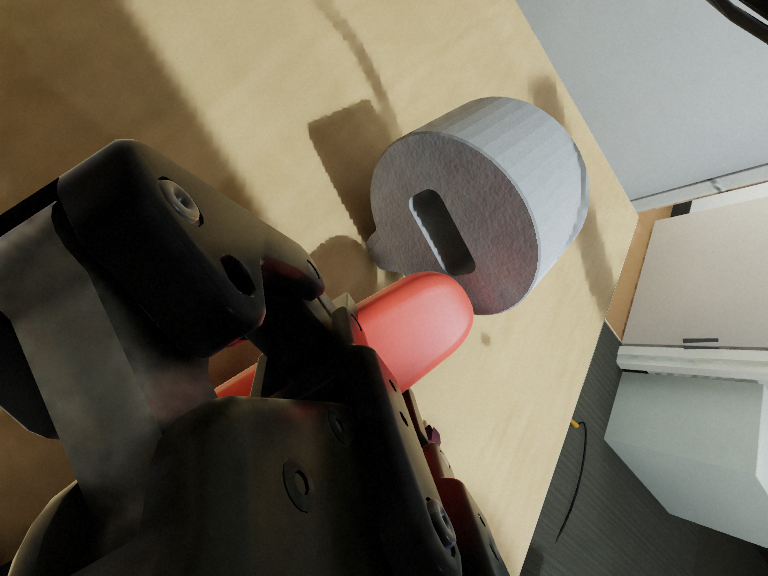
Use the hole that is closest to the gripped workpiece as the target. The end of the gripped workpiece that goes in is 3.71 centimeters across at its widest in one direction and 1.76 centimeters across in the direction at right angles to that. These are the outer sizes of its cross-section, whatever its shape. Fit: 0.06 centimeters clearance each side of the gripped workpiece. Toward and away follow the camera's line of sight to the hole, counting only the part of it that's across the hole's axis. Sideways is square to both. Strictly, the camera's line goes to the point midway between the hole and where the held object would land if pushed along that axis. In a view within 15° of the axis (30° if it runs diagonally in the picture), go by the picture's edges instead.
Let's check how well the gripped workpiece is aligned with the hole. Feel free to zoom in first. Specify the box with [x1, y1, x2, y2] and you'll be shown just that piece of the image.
[380, 140, 670, 430]
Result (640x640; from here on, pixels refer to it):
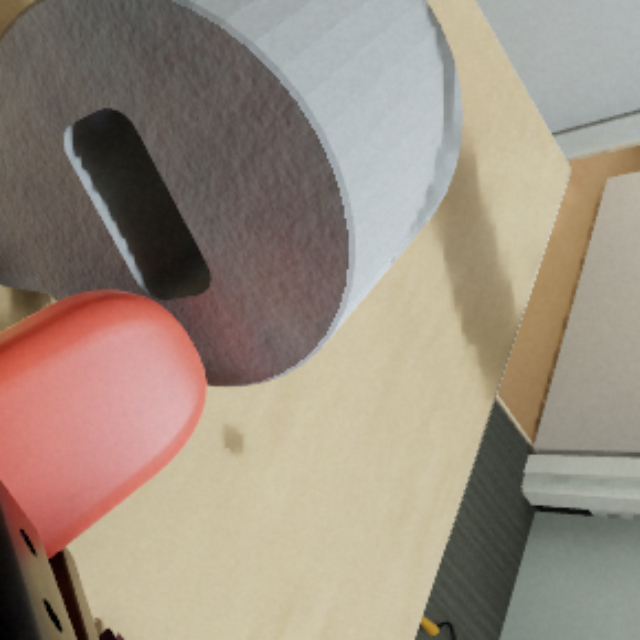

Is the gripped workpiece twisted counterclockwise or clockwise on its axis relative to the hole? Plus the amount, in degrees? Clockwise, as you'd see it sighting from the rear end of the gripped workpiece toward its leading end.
1° counterclockwise
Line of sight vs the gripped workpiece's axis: 74°
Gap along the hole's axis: 7.6 mm
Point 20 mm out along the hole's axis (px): [66, 265]

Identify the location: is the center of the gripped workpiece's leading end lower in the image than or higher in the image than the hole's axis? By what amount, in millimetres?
22.5 mm lower

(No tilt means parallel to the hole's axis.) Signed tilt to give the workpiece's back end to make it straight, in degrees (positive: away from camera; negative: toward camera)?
-23°

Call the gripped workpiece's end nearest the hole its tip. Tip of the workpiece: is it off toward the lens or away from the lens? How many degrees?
Toward the lens, 23°
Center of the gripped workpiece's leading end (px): [178, 336]
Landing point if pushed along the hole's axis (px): [200, 314]
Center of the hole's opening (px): [135, 210]
